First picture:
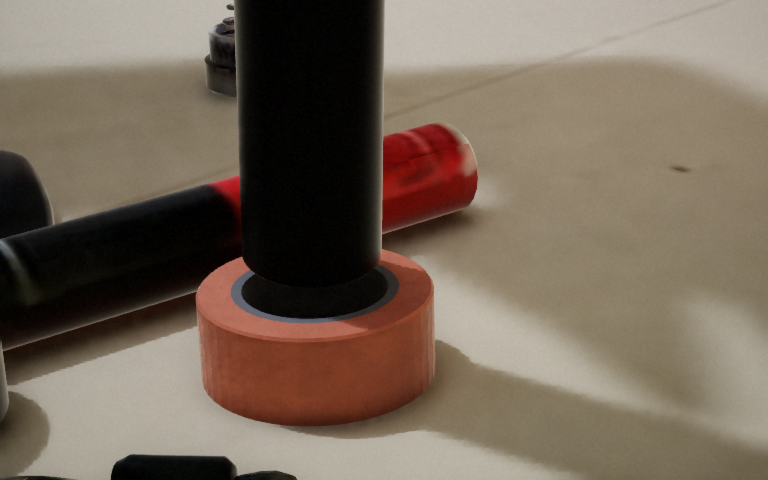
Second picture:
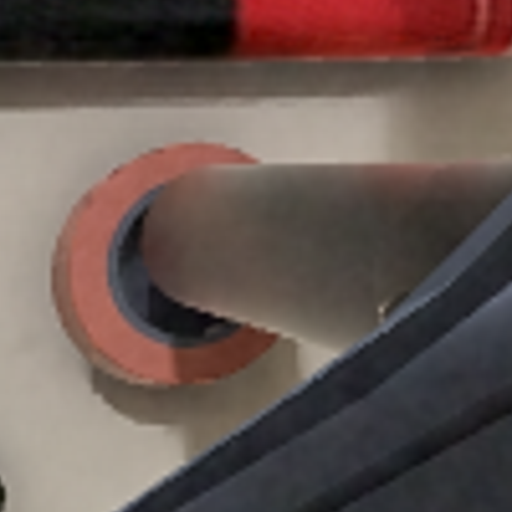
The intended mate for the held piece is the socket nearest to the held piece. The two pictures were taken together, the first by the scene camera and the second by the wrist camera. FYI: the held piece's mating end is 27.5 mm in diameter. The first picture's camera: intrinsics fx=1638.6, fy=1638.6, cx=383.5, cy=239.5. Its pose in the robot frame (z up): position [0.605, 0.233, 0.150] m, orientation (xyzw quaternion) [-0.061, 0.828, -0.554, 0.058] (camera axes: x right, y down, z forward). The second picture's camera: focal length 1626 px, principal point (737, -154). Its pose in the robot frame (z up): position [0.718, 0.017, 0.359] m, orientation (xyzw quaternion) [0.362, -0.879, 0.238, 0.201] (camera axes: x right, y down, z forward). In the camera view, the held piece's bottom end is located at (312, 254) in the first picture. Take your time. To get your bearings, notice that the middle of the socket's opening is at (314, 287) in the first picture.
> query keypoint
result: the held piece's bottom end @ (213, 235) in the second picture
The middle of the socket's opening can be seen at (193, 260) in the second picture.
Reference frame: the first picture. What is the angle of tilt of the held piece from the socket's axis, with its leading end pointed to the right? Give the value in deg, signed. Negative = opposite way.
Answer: -2.0
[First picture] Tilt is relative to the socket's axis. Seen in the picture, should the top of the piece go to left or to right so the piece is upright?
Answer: left
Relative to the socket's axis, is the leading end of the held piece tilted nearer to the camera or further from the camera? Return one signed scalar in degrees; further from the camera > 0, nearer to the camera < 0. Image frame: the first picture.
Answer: 6.2
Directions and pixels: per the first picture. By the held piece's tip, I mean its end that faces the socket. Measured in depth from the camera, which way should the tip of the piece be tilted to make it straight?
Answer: Toward the camera
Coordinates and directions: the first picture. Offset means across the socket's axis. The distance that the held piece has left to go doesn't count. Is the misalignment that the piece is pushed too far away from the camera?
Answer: Yes
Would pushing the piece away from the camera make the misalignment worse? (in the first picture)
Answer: Yes
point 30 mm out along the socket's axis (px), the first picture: (307, 142)
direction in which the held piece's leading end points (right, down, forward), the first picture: [-0.01, 0.88, 0.48]
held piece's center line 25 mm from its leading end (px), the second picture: (245, 240)
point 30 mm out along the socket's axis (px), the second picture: (235, 250)
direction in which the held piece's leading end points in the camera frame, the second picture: [-0.51, 0.17, 0.85]
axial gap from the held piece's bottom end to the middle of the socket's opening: 4.9 mm
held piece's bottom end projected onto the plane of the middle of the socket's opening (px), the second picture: (206, 237)
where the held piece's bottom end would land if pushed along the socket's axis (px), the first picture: (313, 277)
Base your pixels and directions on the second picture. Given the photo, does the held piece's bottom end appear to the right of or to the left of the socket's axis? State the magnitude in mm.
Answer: 2.1 mm right
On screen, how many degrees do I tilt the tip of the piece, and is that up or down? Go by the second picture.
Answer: 6.4°, down
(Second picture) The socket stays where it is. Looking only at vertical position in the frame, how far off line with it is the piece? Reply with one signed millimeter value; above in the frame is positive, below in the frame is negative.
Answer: +4.7 mm
